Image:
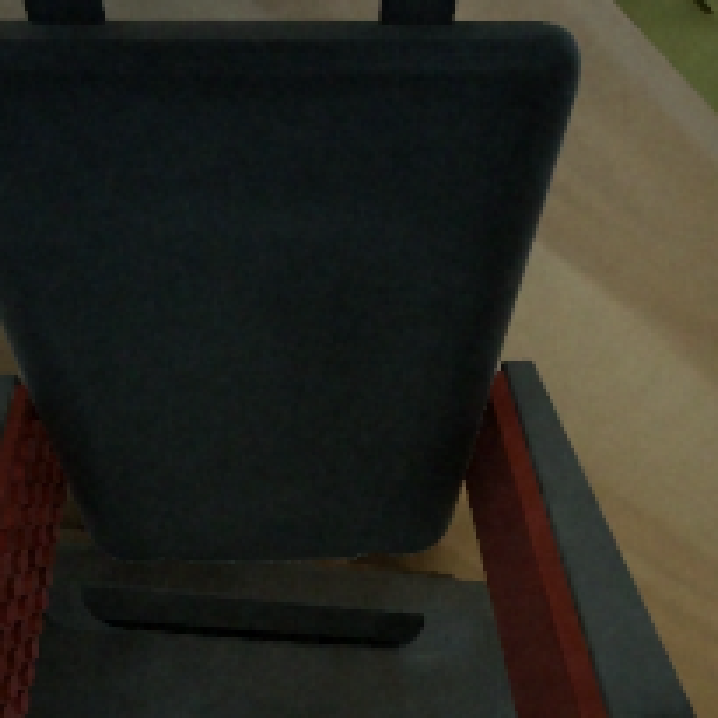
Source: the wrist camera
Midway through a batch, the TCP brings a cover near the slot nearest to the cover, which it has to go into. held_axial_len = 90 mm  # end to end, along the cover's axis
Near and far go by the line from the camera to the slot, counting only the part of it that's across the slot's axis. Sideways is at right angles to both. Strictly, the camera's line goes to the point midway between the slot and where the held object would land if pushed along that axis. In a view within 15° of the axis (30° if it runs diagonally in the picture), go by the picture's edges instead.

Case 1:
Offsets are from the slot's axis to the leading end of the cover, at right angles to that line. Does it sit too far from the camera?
Yes.
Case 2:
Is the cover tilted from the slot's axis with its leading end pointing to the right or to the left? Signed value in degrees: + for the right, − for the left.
+14.5
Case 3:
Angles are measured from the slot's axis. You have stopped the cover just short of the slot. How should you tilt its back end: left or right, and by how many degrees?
Right, 14.5°
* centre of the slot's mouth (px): [262, 620]
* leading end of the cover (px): [272, 551]
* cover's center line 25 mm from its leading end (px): [267, 467]
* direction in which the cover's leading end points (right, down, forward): [-0.02, 0.59, 0.81]
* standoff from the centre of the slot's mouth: 10.1 mm
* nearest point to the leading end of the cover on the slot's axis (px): [274, 598]
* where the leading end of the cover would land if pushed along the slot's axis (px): [261, 575]
